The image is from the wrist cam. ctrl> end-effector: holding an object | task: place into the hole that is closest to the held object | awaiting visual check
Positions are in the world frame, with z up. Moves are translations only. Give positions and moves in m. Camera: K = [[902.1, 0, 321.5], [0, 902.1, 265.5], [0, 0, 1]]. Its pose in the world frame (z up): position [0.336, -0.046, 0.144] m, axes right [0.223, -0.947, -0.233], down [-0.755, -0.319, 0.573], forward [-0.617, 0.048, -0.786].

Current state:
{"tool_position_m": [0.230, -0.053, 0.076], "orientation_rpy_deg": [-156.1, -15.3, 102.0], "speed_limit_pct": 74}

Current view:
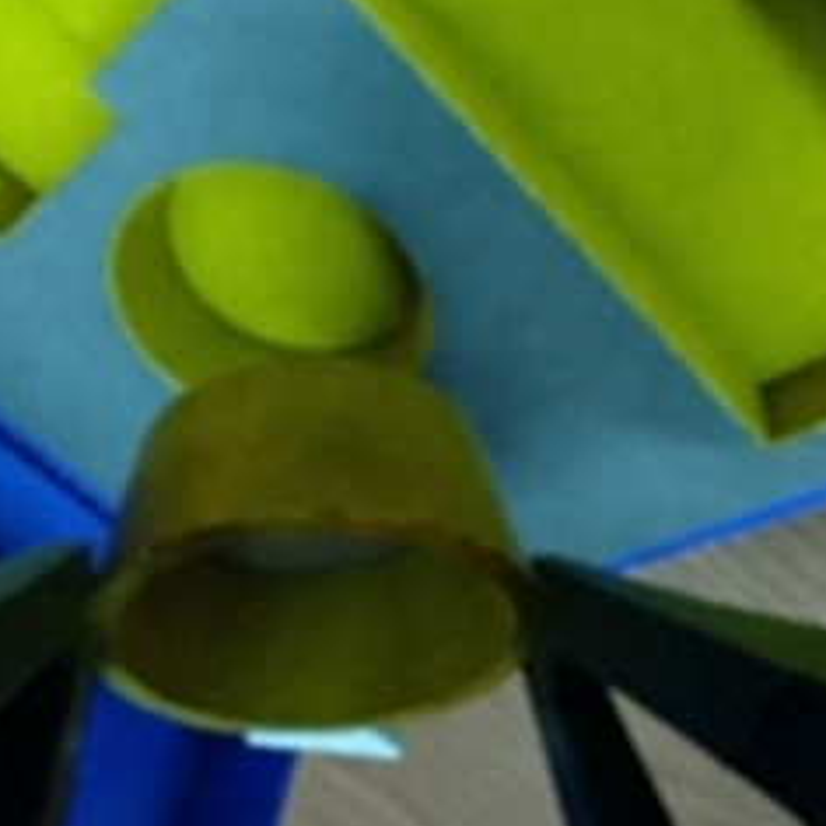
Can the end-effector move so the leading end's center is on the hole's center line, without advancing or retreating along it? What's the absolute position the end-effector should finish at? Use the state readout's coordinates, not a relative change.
[0.229, -0.037, 0.076]
